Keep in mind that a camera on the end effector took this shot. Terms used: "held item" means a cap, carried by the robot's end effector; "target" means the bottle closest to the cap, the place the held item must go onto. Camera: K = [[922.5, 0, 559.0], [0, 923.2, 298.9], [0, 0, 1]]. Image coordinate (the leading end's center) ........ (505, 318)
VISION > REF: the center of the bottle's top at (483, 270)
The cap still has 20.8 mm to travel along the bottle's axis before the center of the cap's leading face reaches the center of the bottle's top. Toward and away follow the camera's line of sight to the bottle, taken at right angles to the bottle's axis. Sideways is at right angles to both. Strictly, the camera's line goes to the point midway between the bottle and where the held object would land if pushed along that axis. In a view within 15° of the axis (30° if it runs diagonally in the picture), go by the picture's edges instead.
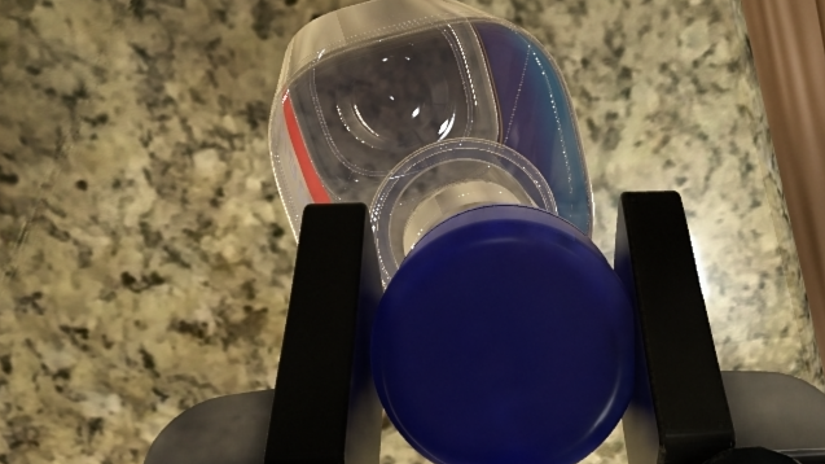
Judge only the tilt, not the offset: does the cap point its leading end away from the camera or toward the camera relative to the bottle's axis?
away

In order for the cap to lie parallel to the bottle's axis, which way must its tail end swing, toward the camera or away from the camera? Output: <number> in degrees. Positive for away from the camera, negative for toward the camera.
14.7

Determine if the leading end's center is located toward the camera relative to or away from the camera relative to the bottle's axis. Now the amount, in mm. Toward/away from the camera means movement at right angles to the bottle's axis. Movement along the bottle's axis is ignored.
toward, 1 mm

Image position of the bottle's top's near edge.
(446, 198)

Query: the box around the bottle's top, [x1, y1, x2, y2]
[400, 189, 563, 346]

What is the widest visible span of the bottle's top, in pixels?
166 px

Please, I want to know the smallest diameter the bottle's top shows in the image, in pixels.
153 px

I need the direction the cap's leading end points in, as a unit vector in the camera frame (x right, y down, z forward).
[-0.06, -0.17, 0.98]

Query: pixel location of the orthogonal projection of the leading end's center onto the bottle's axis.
(510, 320)

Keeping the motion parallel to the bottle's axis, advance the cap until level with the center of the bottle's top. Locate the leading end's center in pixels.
(480, 268)

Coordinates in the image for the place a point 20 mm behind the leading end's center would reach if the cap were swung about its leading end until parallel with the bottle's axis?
(539, 384)
